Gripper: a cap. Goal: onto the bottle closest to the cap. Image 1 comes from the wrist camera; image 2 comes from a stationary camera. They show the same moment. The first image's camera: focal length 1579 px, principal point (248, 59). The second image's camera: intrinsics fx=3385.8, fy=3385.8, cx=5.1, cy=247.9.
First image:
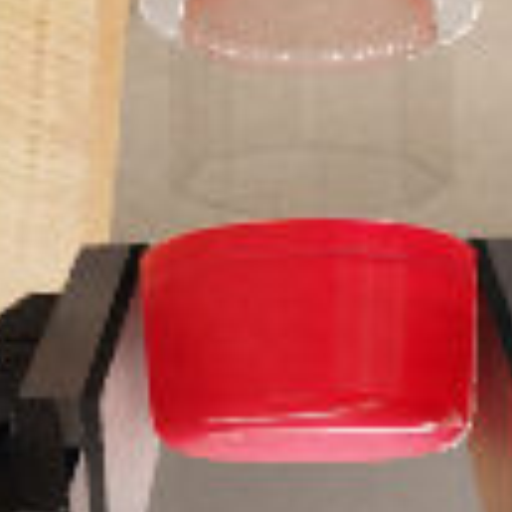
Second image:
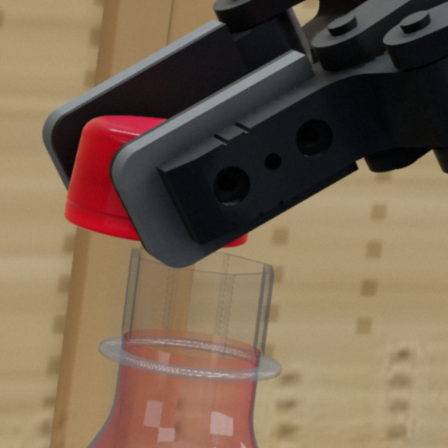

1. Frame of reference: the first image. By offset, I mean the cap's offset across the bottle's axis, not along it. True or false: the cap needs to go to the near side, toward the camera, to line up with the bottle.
True
